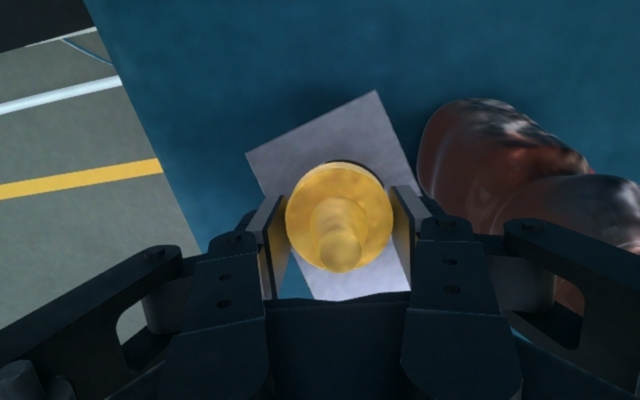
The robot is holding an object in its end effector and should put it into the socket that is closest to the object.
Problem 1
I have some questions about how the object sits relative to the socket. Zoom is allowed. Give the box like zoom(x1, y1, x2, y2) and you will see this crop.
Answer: zoom(240, 140, 400, 300)
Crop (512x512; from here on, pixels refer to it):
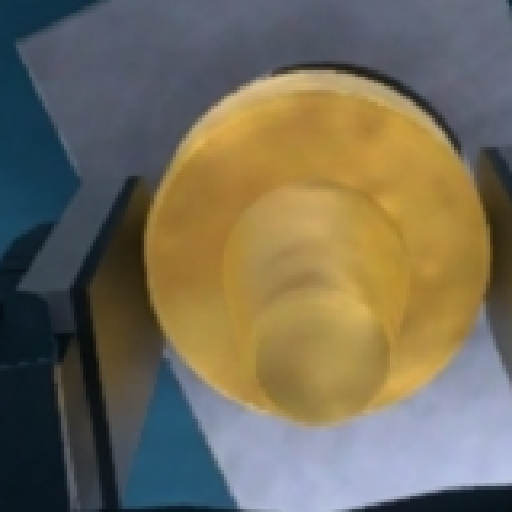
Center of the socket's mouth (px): (323, 214)
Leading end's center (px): (315, 223)
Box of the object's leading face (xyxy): [162, 70, 471, 366]
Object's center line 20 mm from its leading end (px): (316, 273)
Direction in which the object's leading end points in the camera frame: [0.04, -0.25, 0.97]
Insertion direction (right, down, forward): [0.12, -0.14, 0.98]
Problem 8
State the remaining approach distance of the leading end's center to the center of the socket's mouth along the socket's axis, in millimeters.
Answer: Hard to tell when looking along the axis: probably 0 to 16 mm. A look from the side would help.
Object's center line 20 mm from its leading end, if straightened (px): (302, 253)
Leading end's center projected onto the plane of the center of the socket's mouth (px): (319, 213)
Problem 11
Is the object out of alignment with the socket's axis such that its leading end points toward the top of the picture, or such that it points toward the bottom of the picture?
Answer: Up
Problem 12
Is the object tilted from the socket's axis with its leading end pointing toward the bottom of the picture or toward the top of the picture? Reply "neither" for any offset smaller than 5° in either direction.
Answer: Up
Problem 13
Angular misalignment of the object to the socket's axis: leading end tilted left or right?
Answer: Left
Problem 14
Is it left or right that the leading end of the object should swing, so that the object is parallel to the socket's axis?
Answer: Right
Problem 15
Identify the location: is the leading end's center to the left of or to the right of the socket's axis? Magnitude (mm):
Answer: 1 mm left
